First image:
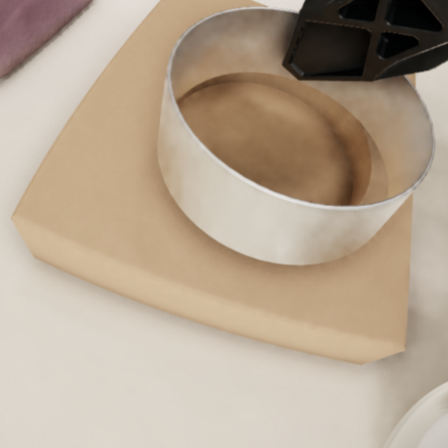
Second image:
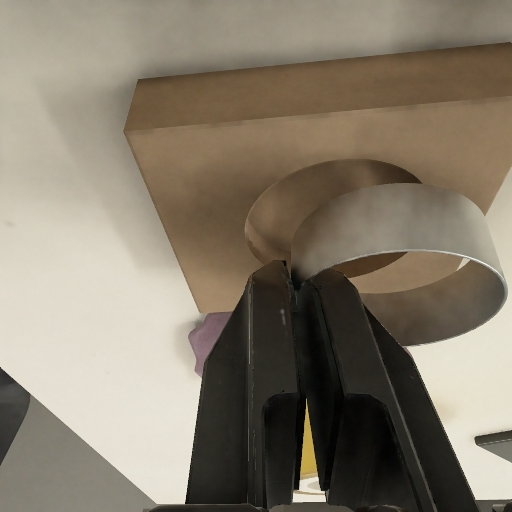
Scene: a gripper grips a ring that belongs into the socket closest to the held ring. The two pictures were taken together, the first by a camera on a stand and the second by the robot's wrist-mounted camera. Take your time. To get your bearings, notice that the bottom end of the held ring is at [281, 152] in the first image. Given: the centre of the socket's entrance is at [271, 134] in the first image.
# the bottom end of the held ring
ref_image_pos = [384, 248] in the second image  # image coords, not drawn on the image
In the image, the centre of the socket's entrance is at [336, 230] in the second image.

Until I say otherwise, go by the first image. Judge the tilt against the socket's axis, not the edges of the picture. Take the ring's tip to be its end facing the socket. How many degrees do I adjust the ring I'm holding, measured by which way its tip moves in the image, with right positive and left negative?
-2°

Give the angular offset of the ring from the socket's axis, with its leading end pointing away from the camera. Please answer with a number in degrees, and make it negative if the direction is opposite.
-5

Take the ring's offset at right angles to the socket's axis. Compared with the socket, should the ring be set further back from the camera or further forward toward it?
Further back

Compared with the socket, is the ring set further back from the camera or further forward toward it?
Further forward
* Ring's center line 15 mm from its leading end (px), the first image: [306, 96]
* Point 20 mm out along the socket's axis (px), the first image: [301, 73]
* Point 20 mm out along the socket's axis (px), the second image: [347, 292]
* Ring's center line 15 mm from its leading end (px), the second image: [391, 300]
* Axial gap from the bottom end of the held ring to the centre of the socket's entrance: 8.9 mm
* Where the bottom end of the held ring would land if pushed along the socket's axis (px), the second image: [377, 222]
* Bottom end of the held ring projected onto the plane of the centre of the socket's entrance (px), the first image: [268, 176]
